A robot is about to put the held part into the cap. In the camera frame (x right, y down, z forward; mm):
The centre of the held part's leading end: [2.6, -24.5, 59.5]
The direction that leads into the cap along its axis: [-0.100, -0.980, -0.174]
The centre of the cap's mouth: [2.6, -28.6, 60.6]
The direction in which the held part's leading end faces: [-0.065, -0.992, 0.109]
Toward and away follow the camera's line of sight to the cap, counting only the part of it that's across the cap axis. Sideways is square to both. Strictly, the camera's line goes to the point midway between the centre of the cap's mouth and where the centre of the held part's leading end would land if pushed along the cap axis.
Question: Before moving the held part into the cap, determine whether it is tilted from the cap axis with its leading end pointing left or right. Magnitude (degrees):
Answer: 1° right
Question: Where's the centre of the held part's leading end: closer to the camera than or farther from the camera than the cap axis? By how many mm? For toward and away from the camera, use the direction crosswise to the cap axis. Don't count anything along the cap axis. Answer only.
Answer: 2 mm closer
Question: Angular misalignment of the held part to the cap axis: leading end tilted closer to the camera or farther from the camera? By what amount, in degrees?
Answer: 16° farther
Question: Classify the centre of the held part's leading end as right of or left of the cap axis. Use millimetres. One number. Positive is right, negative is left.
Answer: 0
